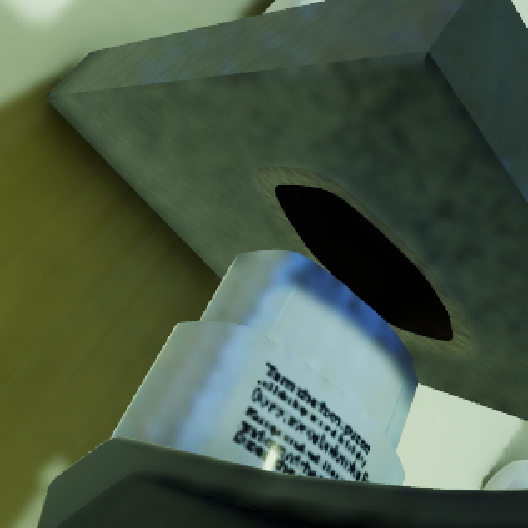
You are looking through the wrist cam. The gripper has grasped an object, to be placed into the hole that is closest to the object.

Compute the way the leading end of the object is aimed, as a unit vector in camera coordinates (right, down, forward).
[0.40, -0.70, 0.59]
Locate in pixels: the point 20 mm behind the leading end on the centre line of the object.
[281, 433]
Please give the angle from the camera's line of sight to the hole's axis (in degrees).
69.2°
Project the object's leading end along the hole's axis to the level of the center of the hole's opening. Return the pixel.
[366, 266]
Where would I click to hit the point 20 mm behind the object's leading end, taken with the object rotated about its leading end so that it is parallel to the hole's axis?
[261, 426]
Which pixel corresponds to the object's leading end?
[328, 323]
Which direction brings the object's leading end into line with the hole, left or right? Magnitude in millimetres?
Left, 0.3 mm
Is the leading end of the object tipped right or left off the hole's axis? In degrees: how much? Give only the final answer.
Left, 8.8°
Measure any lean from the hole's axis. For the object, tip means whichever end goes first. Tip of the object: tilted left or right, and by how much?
Left by 8.8°
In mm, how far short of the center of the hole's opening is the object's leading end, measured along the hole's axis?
12.4 mm
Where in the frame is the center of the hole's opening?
[365, 265]
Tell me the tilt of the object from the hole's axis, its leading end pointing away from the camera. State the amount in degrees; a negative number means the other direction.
9.5
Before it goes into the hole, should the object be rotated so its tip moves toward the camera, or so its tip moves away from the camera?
It should be rotated so its tip moves toward the camera.
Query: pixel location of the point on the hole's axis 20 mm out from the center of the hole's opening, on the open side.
[303, 360]
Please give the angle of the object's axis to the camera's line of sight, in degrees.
64.9°
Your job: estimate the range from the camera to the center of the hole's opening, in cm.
13.9 cm
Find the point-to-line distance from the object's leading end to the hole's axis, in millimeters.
0.3 mm
